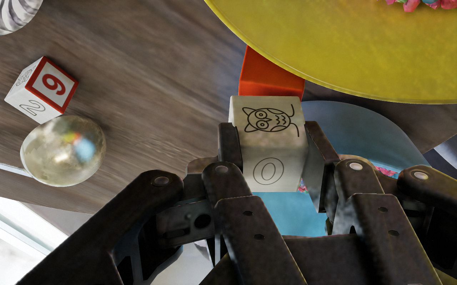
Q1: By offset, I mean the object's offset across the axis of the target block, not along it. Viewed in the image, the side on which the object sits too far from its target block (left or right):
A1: Left
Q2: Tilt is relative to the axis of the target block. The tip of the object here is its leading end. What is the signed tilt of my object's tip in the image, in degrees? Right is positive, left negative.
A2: -12°
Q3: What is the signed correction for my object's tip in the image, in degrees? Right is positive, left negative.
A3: 12°
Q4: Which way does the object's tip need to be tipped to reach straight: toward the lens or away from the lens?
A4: Toward the lens, by 8°.
